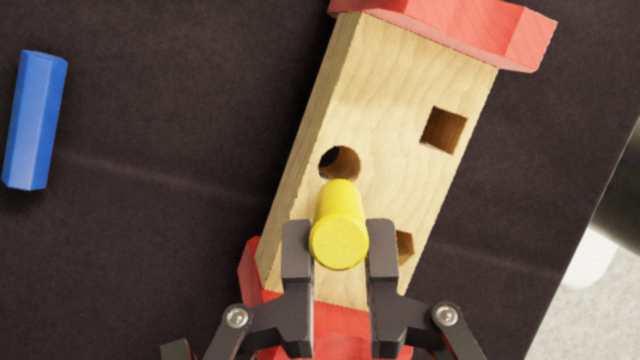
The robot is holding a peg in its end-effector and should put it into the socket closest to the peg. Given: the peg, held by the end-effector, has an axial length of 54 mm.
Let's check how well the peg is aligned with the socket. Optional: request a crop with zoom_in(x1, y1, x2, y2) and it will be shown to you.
zoom_in(280, 110, 460, 290)
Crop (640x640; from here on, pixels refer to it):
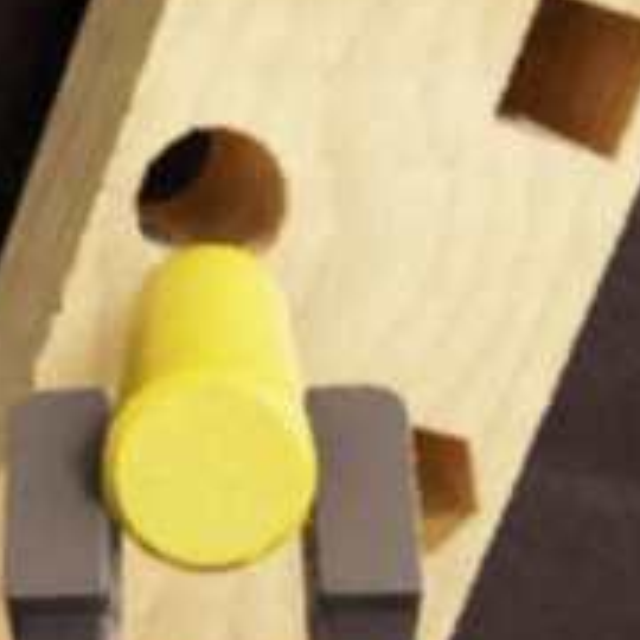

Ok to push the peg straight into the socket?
No. Swing the peg's rear end 15° right and 7° toward the bottom of the picture, pivoting on its leading end. Shift the peg 2.0 mm right and 10.1 mm toward the top of the picture. Then guide it straight in.

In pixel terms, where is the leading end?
(209, 318)

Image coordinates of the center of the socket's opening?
(212, 204)

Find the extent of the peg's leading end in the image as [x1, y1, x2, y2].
[133, 243, 286, 392]

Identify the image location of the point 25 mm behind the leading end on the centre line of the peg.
(209, 378)

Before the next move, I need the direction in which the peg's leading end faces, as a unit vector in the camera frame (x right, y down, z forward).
[0.04, -0.17, 0.98]

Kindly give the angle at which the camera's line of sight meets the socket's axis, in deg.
22

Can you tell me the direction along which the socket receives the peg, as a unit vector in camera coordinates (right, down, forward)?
[-0.23, -0.28, 0.93]

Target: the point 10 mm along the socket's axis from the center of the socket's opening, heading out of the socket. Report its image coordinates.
(239, 231)

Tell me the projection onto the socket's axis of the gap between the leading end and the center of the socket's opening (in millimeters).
6.5

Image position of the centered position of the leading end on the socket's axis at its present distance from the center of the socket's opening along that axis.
(229, 221)

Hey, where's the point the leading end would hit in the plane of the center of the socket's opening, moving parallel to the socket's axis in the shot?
(193, 298)

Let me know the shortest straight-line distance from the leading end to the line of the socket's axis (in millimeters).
10.3
